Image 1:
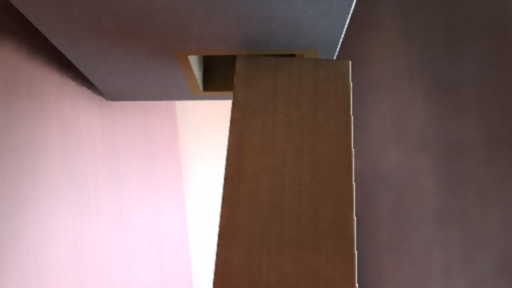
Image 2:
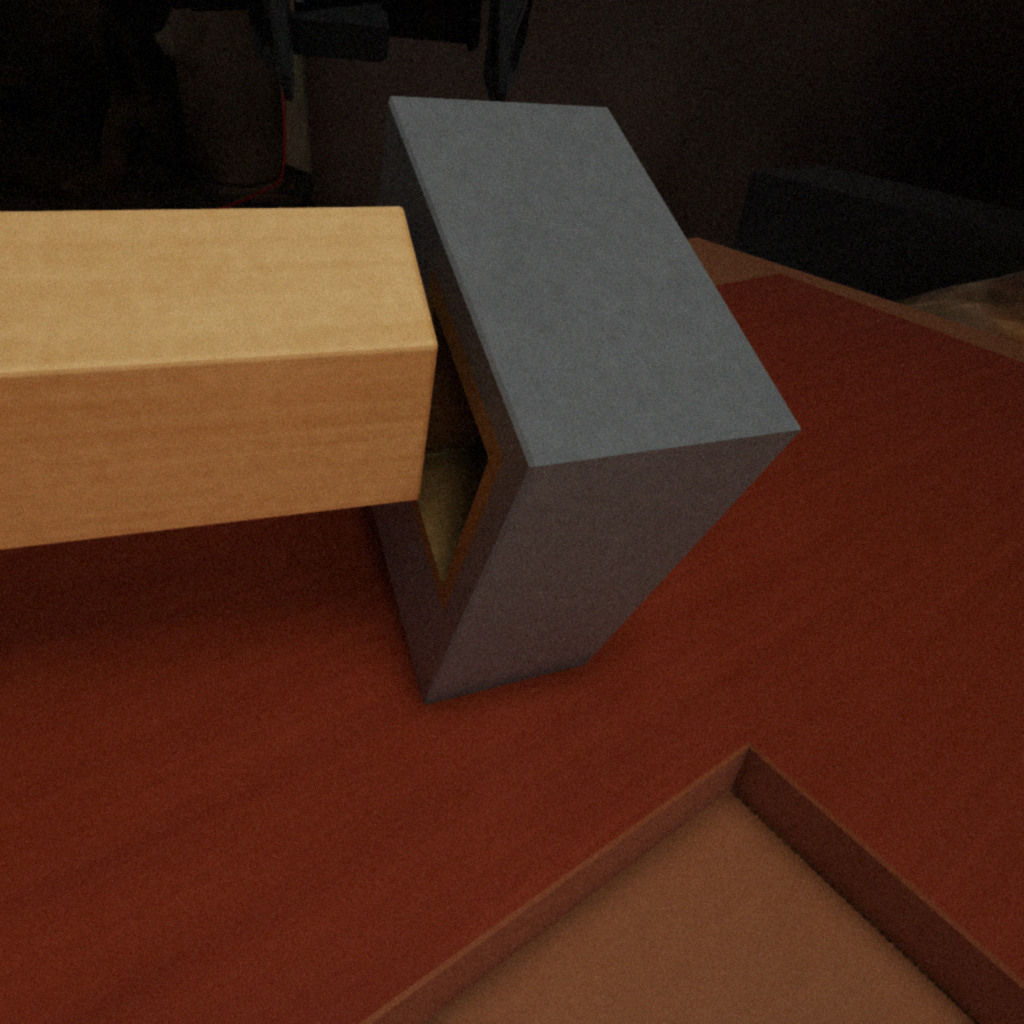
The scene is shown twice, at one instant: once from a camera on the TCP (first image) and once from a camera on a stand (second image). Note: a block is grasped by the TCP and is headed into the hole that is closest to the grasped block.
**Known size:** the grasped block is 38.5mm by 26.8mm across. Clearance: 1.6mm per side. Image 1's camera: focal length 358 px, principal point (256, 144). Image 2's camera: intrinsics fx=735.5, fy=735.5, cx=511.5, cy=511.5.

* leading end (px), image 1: (290, 77)
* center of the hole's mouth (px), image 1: (247, 74)
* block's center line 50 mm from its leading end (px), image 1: (285, 211)
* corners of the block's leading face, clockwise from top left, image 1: (236, 53), (350, 59), (335, 97), (241, 92)
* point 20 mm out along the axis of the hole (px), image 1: (247, 122)
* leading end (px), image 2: (412, 365)
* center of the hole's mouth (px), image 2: (438, 457)
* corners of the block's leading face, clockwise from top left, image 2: (403, 204), (439, 345), (420, 501), (394, 379)
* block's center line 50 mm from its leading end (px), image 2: (55, 391)
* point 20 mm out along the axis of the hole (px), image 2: (321, 472)
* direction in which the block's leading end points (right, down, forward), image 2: [0.96, -0.12, 0.27]
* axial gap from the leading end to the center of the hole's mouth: 5 mm
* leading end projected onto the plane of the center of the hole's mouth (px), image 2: (442, 363)
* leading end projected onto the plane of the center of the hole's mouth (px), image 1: (290, 65)

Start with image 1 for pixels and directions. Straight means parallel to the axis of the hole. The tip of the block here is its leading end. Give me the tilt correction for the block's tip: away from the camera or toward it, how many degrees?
Toward the camera, 4°

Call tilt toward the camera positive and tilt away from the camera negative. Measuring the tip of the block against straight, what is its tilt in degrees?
-4°

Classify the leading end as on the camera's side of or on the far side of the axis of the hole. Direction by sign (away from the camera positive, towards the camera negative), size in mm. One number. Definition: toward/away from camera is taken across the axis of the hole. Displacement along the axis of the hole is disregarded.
-7

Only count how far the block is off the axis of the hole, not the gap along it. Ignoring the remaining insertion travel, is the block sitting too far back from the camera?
No.

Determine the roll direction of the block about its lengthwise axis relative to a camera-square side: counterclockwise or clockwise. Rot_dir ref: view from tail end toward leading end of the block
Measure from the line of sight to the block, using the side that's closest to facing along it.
clockwise

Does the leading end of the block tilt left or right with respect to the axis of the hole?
right

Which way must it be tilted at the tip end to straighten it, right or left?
left

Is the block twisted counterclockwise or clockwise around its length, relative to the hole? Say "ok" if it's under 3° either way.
ok

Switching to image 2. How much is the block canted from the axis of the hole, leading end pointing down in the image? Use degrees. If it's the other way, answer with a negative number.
1

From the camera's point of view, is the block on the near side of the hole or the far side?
The near side.
